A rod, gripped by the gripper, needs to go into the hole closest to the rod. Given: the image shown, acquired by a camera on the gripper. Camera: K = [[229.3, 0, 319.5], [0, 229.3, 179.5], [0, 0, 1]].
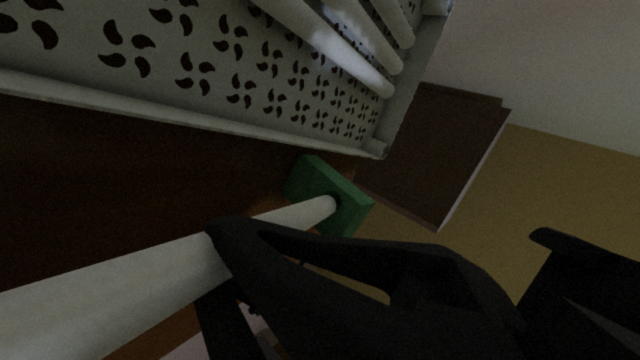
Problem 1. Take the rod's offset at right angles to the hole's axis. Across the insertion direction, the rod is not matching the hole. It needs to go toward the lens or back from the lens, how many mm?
Toward the lens, 2.4 mm.
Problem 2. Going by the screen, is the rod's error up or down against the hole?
The error is down on the screen.
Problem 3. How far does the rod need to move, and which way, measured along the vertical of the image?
2.6 mm toward the top
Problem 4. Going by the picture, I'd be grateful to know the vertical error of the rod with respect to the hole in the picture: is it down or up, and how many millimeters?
Down, 2.6 mm
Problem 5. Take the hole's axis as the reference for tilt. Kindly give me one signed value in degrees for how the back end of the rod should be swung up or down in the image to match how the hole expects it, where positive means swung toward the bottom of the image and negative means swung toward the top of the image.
-4°
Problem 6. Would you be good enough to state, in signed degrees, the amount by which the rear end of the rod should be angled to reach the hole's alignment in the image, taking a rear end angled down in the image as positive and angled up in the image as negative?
-4°
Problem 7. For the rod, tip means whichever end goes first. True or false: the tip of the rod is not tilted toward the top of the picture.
False
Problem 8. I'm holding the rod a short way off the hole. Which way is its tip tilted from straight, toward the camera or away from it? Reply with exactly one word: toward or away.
away
